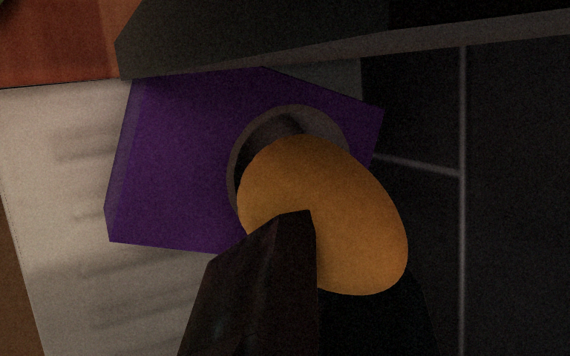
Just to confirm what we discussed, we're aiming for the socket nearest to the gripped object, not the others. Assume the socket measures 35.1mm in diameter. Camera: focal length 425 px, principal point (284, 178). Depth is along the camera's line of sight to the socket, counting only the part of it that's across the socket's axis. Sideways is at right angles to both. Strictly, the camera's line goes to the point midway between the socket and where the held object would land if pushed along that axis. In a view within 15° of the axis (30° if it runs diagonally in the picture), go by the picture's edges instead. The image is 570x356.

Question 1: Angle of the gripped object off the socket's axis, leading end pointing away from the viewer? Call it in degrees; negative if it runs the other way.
1.2

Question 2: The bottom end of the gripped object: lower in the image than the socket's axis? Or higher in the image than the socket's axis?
Lower

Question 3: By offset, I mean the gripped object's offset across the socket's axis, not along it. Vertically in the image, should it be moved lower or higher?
Higher

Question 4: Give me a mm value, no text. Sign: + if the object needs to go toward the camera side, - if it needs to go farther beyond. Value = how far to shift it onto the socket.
-2

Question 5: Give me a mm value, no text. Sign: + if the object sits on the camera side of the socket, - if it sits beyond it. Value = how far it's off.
2

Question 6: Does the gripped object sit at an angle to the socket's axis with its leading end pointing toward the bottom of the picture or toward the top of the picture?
Up

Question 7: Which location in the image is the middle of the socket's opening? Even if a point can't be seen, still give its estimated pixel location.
(293, 174)

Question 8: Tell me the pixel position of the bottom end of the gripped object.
(296, 195)

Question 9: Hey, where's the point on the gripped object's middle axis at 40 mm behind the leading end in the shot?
(384, 264)

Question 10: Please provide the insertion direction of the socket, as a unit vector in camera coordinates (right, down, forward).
[-0.42, -0.19, 0.89]

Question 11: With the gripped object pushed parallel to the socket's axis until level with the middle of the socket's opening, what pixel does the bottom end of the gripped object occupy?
(280, 187)

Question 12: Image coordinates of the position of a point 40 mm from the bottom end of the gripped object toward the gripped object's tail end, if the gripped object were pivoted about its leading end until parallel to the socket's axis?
(398, 245)
